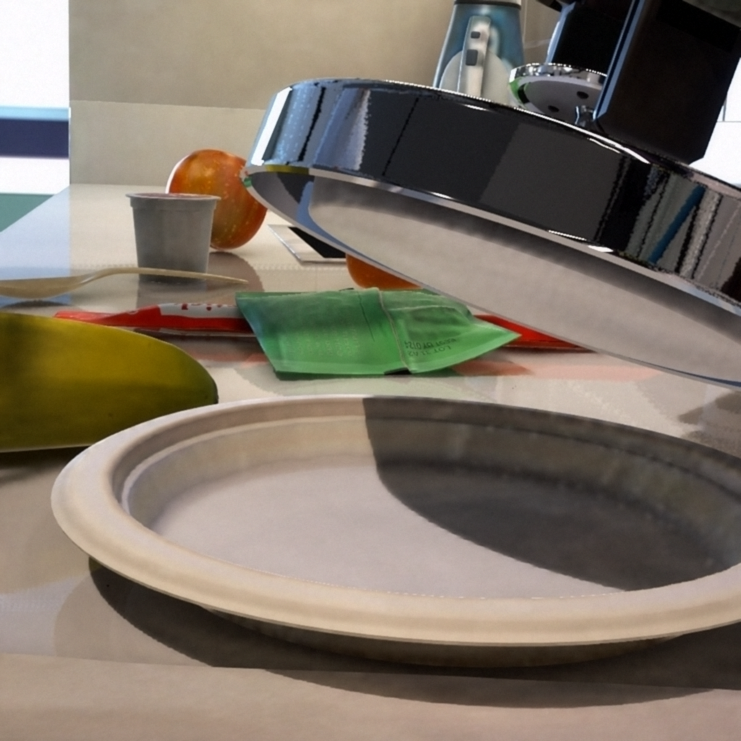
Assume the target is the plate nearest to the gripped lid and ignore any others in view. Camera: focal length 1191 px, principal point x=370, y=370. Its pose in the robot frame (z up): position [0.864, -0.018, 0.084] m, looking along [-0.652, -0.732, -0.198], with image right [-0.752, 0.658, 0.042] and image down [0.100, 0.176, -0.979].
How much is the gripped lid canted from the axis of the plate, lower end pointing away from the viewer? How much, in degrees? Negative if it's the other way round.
-15
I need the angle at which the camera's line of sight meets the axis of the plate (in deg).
74
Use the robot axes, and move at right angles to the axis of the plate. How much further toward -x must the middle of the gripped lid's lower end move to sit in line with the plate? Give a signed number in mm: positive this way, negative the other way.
-21
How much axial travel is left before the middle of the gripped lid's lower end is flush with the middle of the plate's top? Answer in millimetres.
35 mm
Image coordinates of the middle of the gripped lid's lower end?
x=535, y=299
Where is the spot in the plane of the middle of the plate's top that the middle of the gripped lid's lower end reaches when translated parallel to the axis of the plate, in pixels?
x=523, y=461
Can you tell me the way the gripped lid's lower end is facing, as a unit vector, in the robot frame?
[0.37, -0.04, -0.93]
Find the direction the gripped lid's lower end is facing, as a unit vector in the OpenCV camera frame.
[-0.35, 0.94, -0.03]
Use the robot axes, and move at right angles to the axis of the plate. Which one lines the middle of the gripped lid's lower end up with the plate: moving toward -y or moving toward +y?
-y
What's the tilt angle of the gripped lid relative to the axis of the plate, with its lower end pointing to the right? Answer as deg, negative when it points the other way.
-17
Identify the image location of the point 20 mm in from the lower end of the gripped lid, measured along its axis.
x=568, y=208
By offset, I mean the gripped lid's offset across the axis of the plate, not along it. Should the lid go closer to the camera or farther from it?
Closer
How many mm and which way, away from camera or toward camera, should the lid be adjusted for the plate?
13 mm toward the camera.
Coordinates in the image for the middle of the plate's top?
x=437, y=472
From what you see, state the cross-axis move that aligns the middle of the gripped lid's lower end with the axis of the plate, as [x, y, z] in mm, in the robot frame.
[21.5, -4.1, 0.0]
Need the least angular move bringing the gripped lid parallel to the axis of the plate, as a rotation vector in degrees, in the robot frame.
[3, 22, 0]
